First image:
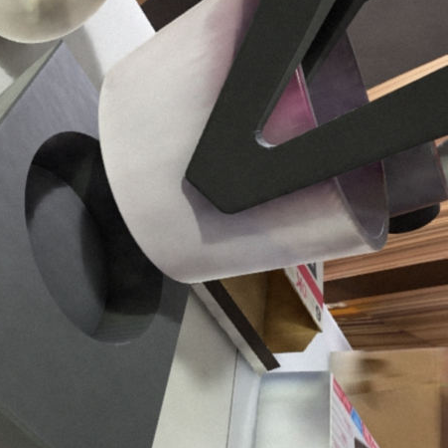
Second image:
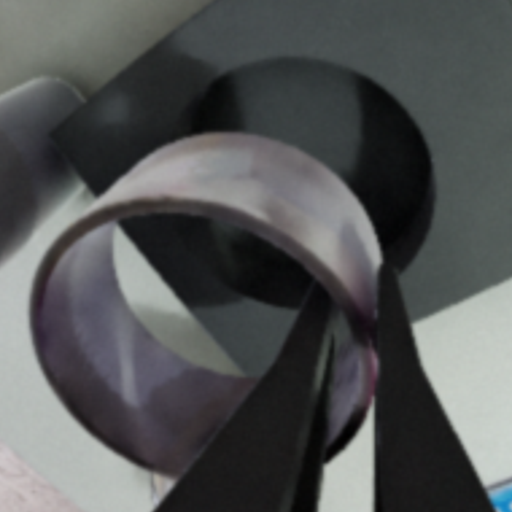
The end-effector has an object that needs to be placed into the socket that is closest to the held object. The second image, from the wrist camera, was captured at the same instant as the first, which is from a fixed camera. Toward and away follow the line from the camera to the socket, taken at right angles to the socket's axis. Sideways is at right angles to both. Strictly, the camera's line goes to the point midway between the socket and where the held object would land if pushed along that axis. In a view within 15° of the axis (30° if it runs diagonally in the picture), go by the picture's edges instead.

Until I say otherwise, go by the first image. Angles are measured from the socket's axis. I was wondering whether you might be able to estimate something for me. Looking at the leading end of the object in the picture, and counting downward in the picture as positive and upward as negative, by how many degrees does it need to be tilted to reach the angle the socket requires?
+2°

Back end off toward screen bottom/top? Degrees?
Toward screen bottom, 2°

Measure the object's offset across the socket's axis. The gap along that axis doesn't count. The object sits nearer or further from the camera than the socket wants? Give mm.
Further, 14.2 mm.

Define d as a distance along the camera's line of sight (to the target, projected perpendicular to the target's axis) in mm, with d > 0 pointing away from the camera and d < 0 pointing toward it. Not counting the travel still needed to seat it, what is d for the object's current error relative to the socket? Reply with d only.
14.2

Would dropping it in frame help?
Yes
